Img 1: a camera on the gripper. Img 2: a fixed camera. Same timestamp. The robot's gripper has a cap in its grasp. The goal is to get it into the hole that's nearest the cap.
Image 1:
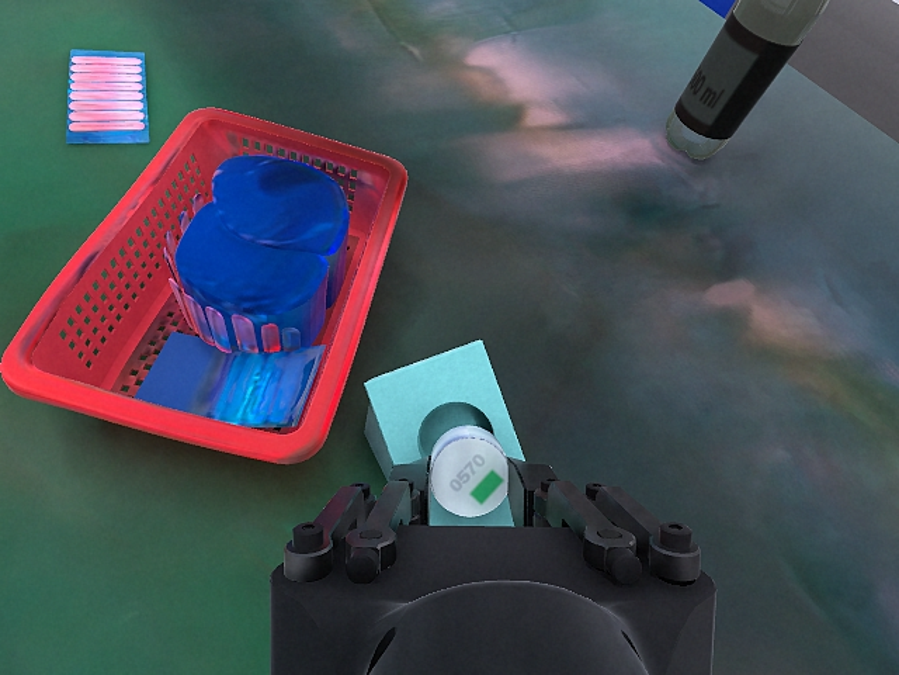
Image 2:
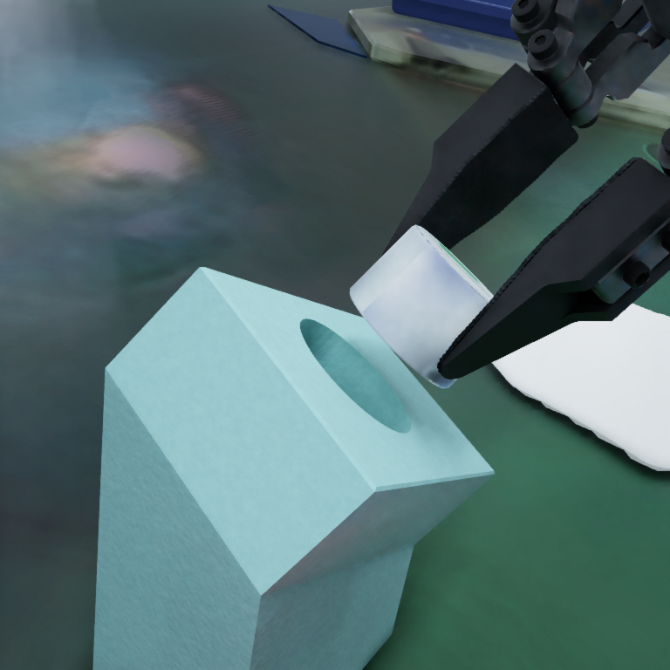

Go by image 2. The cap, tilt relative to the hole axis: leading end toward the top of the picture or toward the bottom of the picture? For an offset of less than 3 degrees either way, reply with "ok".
ok
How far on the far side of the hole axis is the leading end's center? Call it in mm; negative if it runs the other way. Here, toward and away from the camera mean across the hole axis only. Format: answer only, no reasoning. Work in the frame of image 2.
8.8
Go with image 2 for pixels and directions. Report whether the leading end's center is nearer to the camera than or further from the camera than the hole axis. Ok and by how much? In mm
8.8 mm further
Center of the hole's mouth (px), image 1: (456, 440)
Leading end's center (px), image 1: (467, 462)
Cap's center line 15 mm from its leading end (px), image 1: (469, 472)
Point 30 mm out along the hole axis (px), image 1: (456, 455)
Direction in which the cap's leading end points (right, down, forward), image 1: [0.00, -0.02, 1.00]
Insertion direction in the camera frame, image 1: [0.01, -0.01, 1.00]
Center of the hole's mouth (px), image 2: (356, 374)
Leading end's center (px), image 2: (398, 338)
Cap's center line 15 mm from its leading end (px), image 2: (444, 292)
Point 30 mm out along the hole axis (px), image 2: (452, 281)
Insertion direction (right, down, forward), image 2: [-0.69, 0.68, 0.24]
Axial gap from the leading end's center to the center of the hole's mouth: 11.0 mm
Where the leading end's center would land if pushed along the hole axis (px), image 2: (365, 370)
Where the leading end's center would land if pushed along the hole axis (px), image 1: (467, 456)
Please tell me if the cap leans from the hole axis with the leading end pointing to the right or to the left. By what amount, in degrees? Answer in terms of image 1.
1 degree left
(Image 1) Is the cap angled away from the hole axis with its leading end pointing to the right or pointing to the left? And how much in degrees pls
1 degree left
